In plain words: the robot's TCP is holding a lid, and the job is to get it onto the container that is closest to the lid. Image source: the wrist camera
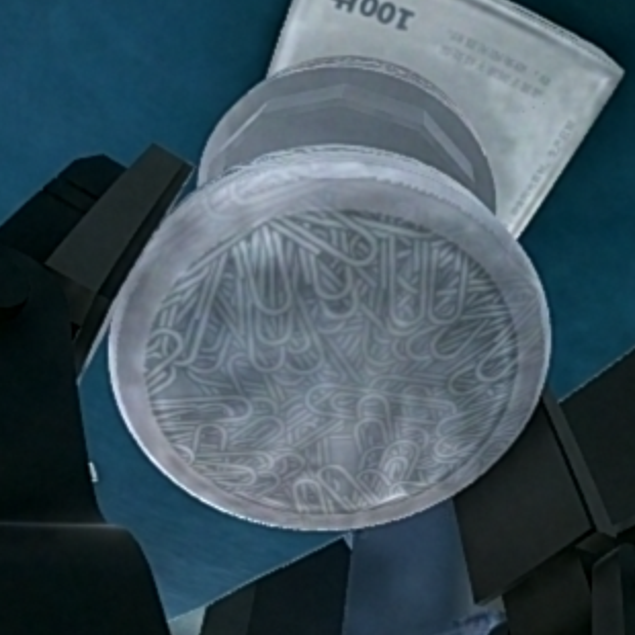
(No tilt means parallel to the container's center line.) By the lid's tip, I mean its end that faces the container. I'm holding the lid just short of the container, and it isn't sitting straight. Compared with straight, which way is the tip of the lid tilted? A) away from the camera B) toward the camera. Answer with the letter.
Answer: A
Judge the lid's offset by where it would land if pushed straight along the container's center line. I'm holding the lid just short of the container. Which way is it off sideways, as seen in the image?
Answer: Right.
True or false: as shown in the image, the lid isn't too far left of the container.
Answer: True
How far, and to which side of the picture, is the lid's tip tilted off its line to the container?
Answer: 9.0° to the left
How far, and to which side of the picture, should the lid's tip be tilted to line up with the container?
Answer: 9.0° to the right
